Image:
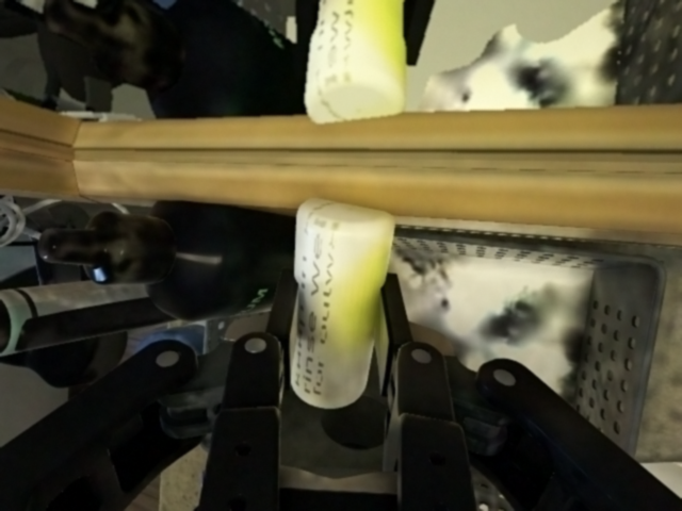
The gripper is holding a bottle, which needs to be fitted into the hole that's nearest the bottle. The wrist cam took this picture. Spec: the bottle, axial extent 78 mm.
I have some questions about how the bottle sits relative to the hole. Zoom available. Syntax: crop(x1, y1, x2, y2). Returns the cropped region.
crop(160, 90, 580, 510)
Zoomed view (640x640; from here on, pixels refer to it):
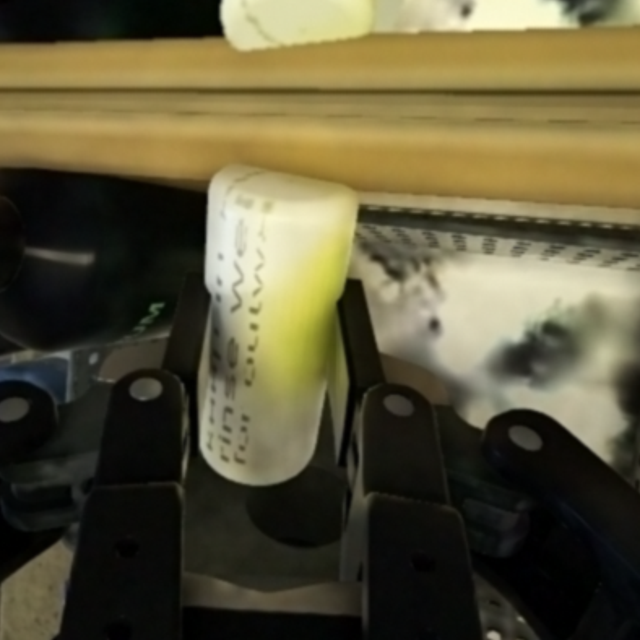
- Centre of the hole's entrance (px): [300, 502]
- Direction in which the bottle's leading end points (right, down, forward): [-0.08, 0.87, 0.48]
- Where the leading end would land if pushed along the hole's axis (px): [251, 505]
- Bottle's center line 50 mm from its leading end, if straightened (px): [269, 279]
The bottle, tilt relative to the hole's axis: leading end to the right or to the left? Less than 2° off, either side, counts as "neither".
neither
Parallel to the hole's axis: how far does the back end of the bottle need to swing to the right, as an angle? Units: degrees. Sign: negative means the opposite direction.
-0.8
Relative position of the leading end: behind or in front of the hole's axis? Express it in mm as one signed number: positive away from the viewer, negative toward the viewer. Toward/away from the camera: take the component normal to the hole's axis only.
-3.5
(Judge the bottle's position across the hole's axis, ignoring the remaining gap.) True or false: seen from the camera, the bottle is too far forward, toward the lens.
True
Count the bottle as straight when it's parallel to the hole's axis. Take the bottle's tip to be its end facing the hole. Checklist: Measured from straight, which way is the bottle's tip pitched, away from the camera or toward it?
The tip is pitched 6.3° away from the camera.
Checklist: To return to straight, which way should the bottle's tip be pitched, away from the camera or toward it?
The tip should be pitched 6.3° toward the camera.
